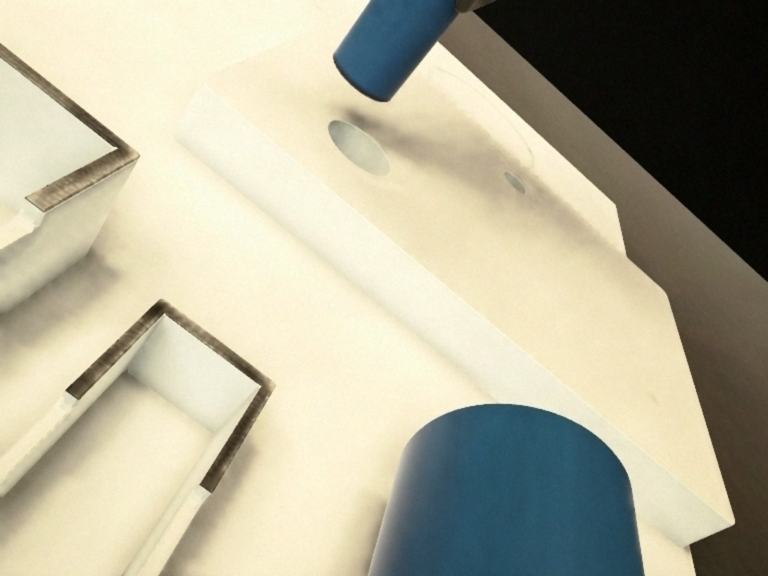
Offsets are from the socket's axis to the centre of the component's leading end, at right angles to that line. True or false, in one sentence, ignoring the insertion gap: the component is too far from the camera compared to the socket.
True, it is too far from the camera.

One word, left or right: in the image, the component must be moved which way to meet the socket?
right

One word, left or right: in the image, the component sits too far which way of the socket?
left
